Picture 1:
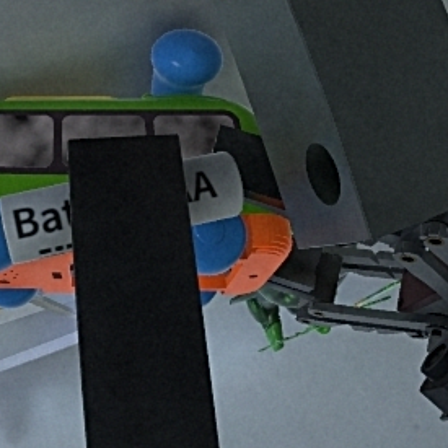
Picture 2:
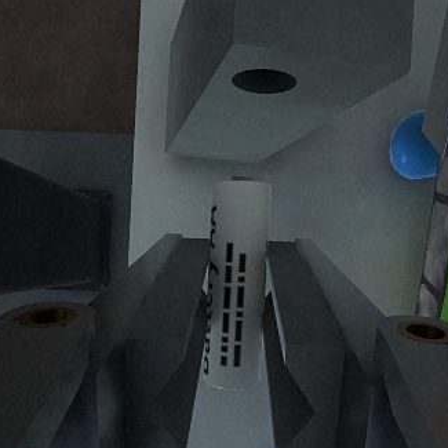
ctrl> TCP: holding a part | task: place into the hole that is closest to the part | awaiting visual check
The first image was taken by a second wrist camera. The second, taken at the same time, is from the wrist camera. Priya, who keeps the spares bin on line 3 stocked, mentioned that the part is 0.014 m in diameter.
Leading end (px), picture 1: (237, 182)
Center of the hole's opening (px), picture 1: (322, 174)
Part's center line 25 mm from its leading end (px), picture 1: (124, 205)
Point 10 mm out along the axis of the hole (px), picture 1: (285, 186)
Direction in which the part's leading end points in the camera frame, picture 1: [0.96, -0.21, 0.17]
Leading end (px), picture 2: (242, 177)
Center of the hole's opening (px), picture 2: (263, 82)
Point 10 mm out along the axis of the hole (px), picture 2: (261, 125)
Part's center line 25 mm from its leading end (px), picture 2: (236, 281)
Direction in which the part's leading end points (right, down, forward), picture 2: [0.05, -0.99, -0.10]
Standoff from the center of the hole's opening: 21.7 mm
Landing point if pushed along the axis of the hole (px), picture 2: (247, 86)
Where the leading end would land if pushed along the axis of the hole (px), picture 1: (322, 155)

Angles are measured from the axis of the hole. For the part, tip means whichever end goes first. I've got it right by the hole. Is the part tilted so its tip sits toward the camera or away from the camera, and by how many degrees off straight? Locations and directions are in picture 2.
Tip toward the camera, 5.7°

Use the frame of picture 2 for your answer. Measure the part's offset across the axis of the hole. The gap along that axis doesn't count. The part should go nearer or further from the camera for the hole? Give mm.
Nearer, 3.0 mm.

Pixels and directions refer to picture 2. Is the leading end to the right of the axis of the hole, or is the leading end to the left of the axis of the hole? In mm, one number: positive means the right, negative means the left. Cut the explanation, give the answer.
-3.8

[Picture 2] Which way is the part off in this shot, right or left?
It's off to the left.
